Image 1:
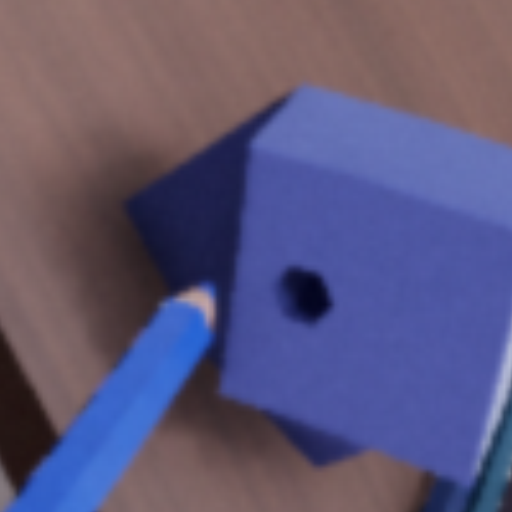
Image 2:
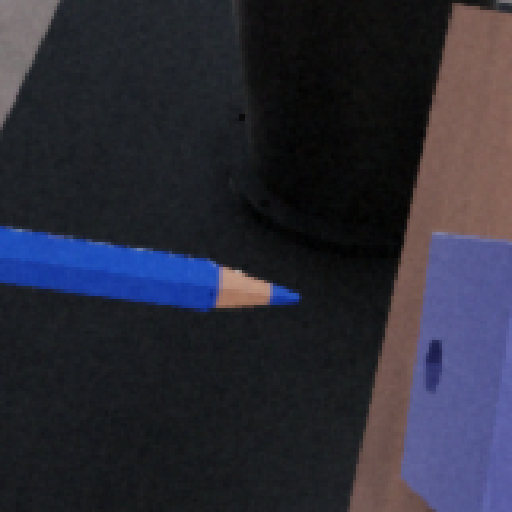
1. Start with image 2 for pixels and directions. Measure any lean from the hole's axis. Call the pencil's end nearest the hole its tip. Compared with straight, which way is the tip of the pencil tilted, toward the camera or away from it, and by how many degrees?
Away from the camera, 3°
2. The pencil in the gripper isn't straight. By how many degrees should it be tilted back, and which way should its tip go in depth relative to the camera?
3°, tip toward the camera
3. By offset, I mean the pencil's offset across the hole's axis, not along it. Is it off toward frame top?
Yes
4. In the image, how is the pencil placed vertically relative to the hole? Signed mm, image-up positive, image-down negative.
+7.3 mm
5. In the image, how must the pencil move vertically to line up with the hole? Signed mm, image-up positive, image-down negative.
-7.3 mm
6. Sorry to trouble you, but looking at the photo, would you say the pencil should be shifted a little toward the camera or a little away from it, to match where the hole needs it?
toward
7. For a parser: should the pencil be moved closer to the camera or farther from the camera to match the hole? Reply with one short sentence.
It should be moved closer to the camera.
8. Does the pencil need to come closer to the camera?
Yes.
